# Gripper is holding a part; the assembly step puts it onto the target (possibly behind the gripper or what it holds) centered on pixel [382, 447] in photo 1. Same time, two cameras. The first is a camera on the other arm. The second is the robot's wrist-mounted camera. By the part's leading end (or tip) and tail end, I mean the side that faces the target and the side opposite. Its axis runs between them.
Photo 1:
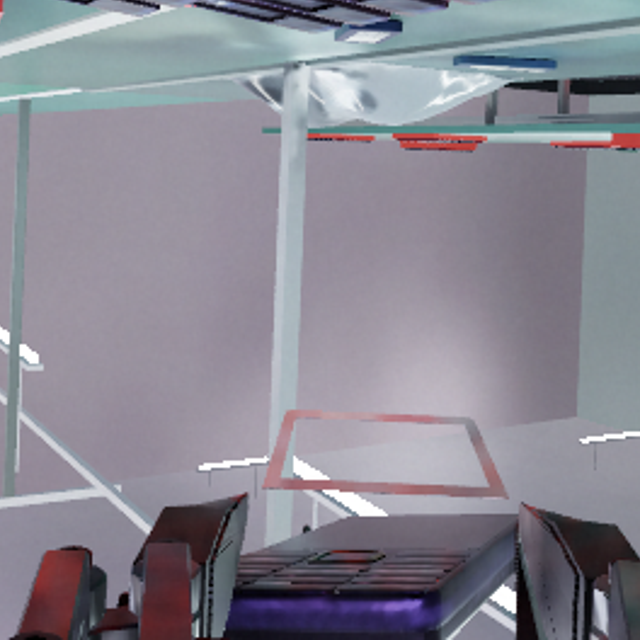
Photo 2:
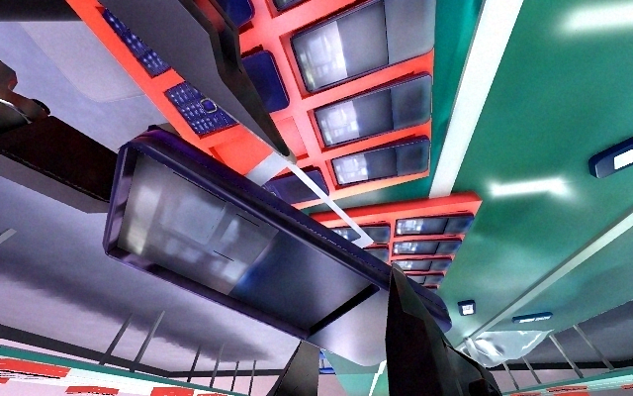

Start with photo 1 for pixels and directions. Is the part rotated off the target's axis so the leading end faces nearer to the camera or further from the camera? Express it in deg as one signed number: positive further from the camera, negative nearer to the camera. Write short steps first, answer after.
Leading end at (377, 540)
10 mm back along its center line: (379, 586)
If it were straight, that would be at (375, 583)
The difference has a component of 3.4 px nearer to the camera
At about 1.65 px/mm, that's 3.4 / 1.65 = 2.1 mm
Its tail end leans asin(2.1 / 10) = 12° that way, so its leading end points further from the camera
Final answer: 12
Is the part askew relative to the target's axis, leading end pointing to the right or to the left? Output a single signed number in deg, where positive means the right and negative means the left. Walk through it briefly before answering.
Leading end at (377, 540)
10 mm back along its center line: (379, 586)
If it were straight, that would be at (375, 583)
The difference has a component of 3.6 px to the right
At about 4.38 px/mm, that's 3.6 / 4.38 = 0.8 mm
Its tail end leans asin(0.8 / 10) = 5° that way, so its leading end points to the left
Final answer: -5
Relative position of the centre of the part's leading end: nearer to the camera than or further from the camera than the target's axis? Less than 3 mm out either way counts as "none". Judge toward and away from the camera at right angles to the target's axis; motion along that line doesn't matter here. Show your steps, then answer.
Photo 1: leading end at (377, 540), target at (382, 447)
Photo 2: leading end at (293, 266), target at (297, 227)
Let g be the gap along the axis, d the offset away from photo 1's camera, and s the offset to the right in photo 1
s ≈ -0.2 mm
In photo 1 it looks 20.5 mm out along the axis: 0.97 g - 0.25 d = 20.5
In photo 2 it looks -0.1 mm across the axis (right is positive): 0.74 d + 0.68 s = -0.1
Solving: g = 21.1 mm, d = 0.0 mm
Final answer: none
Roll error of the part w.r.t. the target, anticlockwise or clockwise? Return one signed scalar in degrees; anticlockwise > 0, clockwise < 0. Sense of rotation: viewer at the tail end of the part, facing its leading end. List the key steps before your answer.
Across its leading end, its midline runs from (268, 540) to (492, 539)
Matched to the target, that would run from (261, 544) to (493, 535)
So it's rolled about 16° anticlockwise
Final answer: 16
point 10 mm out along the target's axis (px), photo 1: (380, 491)
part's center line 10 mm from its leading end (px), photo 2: (289, 287)
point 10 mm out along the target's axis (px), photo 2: (295, 244)
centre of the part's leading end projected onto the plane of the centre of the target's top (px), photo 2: (296, 227)
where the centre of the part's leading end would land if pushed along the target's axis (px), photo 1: (381, 447)
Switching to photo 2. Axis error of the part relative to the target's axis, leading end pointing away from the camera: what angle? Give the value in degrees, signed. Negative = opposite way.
12
